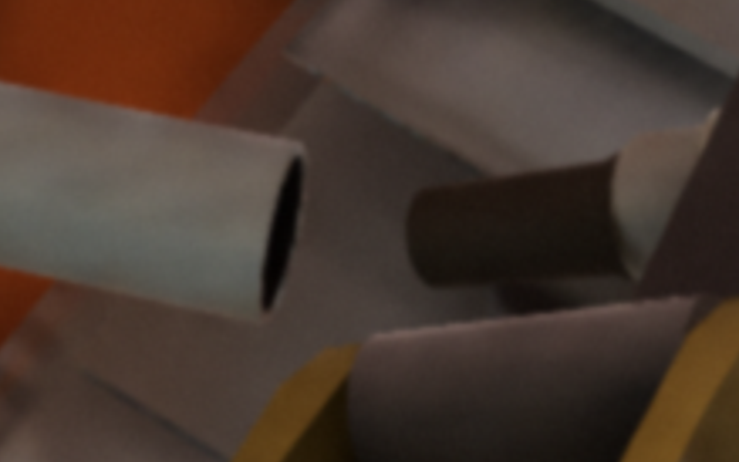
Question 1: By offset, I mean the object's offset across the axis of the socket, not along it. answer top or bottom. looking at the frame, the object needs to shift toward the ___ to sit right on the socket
bottom
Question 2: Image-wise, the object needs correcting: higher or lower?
Lower
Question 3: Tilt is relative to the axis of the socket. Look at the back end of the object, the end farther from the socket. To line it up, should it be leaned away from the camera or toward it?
Away
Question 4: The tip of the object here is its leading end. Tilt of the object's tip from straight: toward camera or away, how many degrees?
Away, 18°
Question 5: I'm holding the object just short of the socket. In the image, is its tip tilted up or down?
Down
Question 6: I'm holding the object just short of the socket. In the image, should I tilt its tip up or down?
Up
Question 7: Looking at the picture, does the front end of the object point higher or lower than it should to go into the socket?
lower
